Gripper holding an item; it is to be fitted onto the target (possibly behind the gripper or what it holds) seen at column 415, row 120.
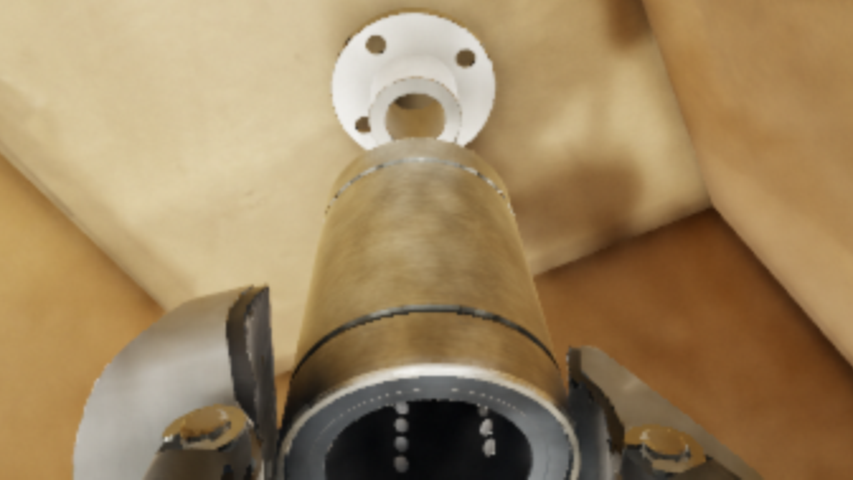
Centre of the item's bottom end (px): (417, 217)
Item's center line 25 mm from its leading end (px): (420, 281)
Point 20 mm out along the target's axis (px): (417, 154)
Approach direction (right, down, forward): [-0.04, -0.45, 0.89]
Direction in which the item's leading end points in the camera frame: [-0.03, -0.45, 0.89]
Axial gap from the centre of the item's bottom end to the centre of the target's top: 23.8 mm
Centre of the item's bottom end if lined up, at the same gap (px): (417, 162)
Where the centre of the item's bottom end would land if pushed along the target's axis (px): (415, 170)
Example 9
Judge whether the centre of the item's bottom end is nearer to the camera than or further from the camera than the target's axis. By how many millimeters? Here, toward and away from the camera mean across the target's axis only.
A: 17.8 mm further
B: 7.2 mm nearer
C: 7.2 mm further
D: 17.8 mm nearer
A
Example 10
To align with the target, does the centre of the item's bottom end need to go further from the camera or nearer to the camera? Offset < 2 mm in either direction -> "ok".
Nearer
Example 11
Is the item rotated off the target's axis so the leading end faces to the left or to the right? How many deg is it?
0°
